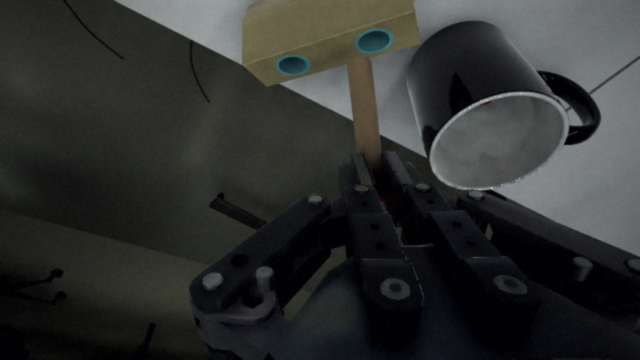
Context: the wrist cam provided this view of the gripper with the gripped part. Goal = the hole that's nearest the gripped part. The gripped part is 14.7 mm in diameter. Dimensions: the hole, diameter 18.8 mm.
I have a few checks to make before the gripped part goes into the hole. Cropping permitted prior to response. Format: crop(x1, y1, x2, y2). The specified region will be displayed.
crop(290, 0, 460, 170)
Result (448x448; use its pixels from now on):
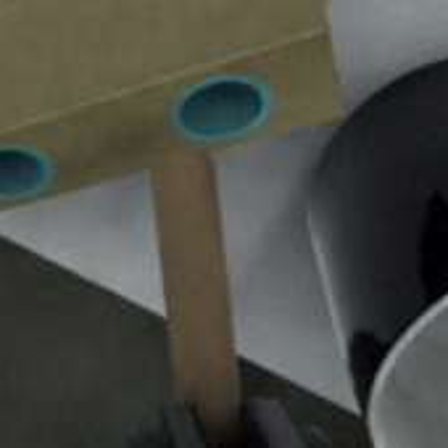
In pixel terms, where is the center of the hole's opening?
(220, 109)
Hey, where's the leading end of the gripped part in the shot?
(182, 171)
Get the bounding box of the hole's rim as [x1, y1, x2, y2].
[179, 81, 262, 135]
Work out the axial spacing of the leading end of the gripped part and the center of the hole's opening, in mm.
16
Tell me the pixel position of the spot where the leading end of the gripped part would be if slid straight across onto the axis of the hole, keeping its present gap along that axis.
(227, 169)
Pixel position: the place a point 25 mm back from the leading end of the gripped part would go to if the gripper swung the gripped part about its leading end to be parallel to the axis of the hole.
(192, 272)
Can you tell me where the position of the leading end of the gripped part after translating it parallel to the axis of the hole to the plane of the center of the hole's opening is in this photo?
(177, 111)
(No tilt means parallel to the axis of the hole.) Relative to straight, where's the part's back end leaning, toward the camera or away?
It's leaning toward the camera.
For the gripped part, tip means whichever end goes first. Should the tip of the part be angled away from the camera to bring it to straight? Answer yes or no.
no
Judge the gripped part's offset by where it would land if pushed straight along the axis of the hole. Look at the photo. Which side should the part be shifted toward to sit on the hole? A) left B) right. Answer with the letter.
B
